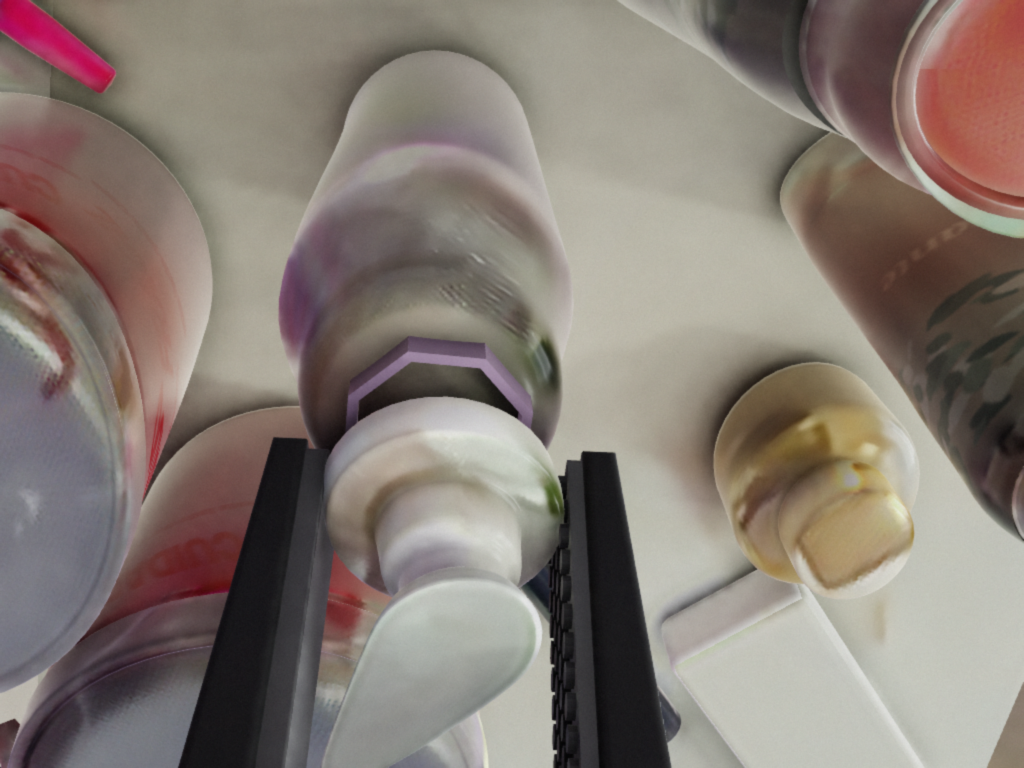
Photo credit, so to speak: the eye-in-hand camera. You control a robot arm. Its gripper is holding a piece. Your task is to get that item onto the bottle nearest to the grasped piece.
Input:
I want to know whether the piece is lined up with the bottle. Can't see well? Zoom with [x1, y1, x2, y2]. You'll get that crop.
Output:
[130, 180, 660, 710]
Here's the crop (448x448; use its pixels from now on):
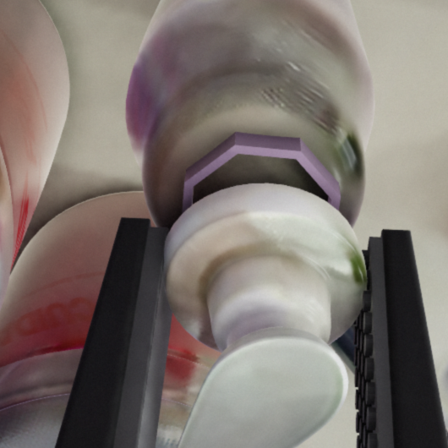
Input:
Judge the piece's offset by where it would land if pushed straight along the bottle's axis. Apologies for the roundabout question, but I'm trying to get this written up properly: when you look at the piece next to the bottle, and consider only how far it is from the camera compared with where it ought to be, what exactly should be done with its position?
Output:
Move it closer to the camera
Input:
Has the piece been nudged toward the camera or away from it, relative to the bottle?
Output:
Away from it
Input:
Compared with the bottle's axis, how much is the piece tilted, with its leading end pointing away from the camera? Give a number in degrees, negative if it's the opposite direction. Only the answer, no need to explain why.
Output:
-11.4
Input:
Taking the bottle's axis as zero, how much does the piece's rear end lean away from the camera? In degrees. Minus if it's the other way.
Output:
11.4
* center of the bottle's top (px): (259, 218)
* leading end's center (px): (262, 258)
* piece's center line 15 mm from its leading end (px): (263, 327)
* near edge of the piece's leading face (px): (260, 180)
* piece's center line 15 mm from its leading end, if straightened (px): (263, 311)
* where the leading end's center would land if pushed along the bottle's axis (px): (261, 247)
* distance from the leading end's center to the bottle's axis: 5 mm
